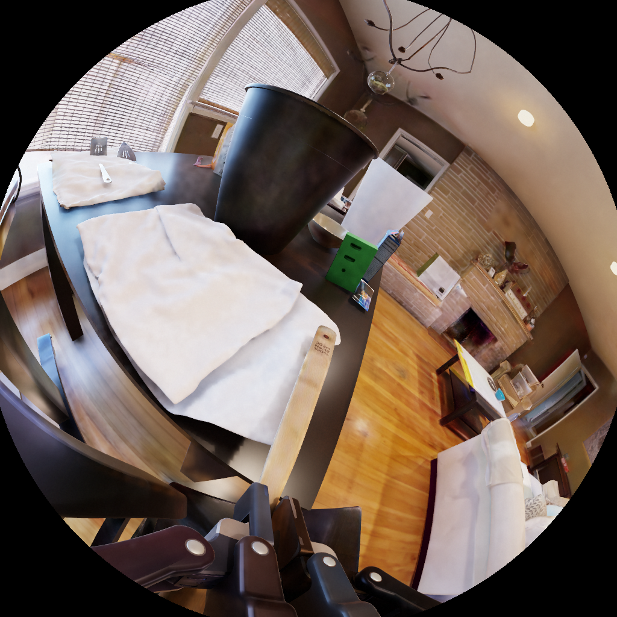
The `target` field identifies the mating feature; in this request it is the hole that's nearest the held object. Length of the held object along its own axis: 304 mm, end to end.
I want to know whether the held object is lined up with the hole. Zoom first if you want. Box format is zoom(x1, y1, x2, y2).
zoom(230, 220, 430, 420)
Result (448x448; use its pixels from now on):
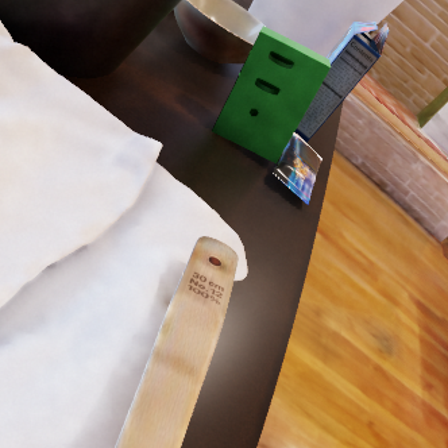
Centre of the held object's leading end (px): [218, 246]
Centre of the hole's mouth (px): [267, 87]
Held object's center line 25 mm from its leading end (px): [209, 272]
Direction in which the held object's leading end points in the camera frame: [0.22, -0.38, 0.90]
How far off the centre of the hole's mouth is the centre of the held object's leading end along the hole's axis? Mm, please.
Hard to tell from this far: about 206 to 254 mm. A closer look would help.
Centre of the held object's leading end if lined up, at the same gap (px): [220, 237]
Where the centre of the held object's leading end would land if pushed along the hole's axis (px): [265, 92]
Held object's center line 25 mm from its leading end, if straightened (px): [207, 277]
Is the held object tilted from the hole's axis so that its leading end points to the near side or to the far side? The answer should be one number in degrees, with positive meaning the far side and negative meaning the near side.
+7.8
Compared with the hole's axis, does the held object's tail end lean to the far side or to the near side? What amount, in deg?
7.8 degrees to the near side
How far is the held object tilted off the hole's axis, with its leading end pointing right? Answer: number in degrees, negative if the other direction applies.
-0.1
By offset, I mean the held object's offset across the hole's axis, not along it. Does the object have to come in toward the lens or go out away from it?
in
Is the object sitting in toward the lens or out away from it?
out
